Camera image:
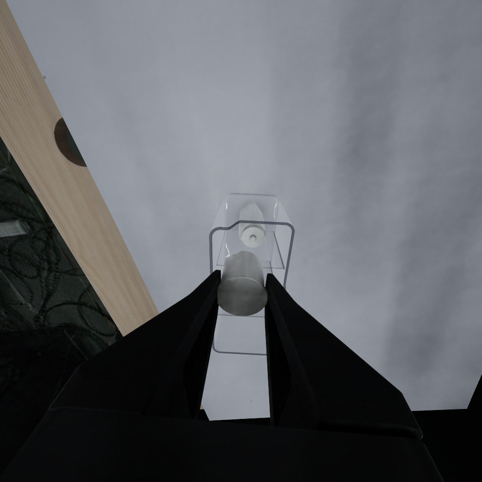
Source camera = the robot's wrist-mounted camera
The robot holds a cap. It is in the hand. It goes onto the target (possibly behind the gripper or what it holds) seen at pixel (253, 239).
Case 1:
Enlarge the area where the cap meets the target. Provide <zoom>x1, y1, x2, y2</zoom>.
<zoom>190, 200, 310, 320</zoom>
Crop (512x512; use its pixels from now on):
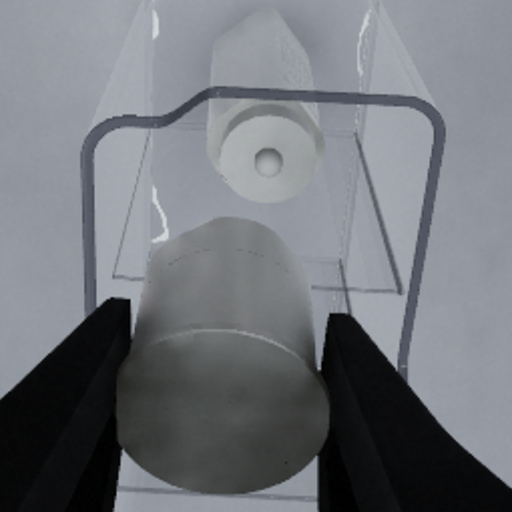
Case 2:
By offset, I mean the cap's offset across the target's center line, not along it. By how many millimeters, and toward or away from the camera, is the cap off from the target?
3.4 mm toward the camera.
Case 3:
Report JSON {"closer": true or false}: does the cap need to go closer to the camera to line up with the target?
{"closer": false}
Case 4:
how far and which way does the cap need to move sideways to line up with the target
6.9 mm right
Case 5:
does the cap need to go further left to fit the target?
no
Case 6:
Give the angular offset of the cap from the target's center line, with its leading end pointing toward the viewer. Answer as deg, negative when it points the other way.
+3
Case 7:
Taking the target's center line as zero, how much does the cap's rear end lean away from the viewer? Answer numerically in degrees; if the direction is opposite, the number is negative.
+3
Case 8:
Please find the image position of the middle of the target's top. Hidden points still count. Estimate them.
(268, 169)
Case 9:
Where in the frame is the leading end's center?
(227, 287)
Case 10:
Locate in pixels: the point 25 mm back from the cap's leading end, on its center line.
(219, 411)
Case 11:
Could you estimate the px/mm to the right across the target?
5.2
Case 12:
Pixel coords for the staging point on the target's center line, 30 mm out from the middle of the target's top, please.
(272, 249)
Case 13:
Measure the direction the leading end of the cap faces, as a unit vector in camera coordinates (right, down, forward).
[0.05, -0.49, 0.87]
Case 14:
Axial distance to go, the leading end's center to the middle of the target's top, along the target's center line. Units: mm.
46.2 mm
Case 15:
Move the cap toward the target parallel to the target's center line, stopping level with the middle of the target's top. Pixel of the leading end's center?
(232, 153)
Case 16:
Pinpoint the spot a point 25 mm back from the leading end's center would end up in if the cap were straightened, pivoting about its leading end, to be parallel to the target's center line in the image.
(223, 403)
